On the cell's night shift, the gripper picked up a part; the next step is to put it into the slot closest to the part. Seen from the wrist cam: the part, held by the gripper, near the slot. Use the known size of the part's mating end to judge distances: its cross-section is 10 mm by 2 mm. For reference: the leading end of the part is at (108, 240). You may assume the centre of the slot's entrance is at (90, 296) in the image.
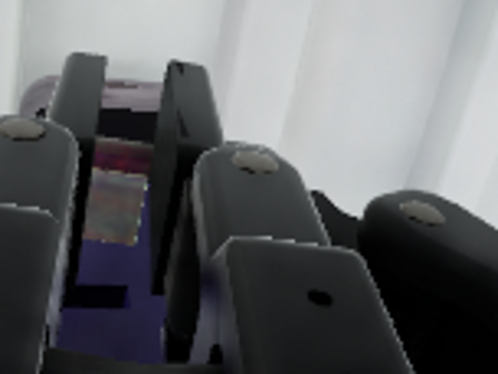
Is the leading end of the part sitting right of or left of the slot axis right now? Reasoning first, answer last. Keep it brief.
Leading end at (108, 240), slot at (90, 296)
Gap along the axis ≈ 11.7 mm
Pushed straight in, it lands at (100, 289)
Its miss has a component of 9.6 px right
Scale that way ≈ 5.22 px/mm
Offset = 9.6 / 5.22 = 1.8 mm
Final answer: Right
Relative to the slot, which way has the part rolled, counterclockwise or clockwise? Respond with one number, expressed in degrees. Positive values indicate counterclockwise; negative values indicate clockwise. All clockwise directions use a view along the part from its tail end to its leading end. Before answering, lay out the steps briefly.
Across its leading end, its midline runs from (81, 236) to (134, 243)
Matched to the slot, that would run from (81, 238) to (134, 241)
So it's rolled about 7° clockwise
Final answer: -7
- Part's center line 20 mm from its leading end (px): (124, 143)
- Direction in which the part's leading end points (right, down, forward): [-0.19, 0.84, 0.51]
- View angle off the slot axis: 51 degrees
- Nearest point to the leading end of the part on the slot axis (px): (97, 246)
